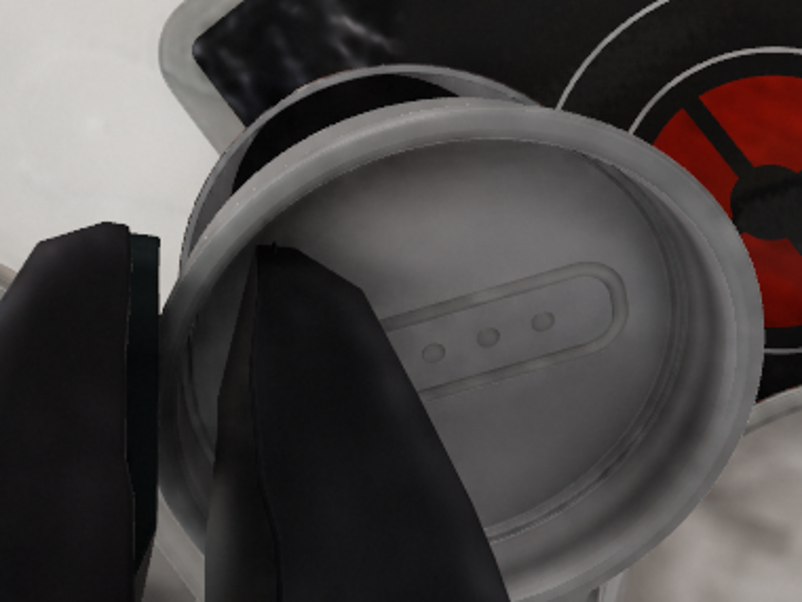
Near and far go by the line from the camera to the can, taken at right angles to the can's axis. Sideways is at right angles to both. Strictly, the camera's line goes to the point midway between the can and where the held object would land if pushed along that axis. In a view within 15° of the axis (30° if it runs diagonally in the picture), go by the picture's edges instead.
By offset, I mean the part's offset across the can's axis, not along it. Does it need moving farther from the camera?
No.
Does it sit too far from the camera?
Yes.
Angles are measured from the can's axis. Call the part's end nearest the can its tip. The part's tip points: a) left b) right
a
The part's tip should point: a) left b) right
b
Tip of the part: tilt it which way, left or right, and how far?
2.6° to the right
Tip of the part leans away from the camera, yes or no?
No
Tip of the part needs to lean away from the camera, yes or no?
Yes
